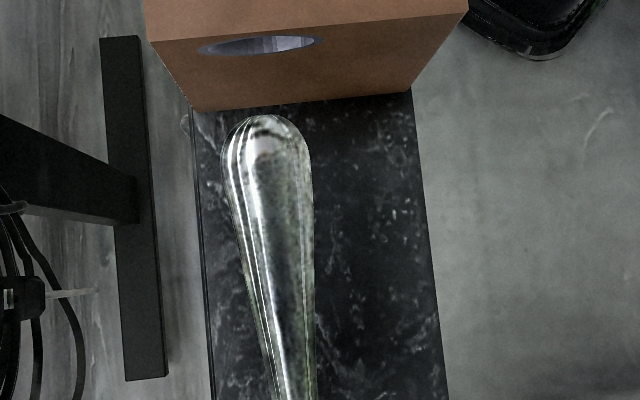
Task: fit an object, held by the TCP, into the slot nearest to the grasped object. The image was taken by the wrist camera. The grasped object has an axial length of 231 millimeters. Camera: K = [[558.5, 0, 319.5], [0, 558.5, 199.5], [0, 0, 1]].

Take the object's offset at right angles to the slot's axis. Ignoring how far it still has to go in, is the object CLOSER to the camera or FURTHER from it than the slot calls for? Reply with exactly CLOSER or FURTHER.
CLOSER
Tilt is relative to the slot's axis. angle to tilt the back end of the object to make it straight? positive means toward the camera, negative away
+13.0°
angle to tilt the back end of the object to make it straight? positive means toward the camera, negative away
+13.0°
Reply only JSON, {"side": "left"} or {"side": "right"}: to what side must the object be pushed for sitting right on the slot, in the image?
{"side": "right"}
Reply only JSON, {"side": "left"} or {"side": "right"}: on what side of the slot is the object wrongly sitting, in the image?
{"side": "left"}
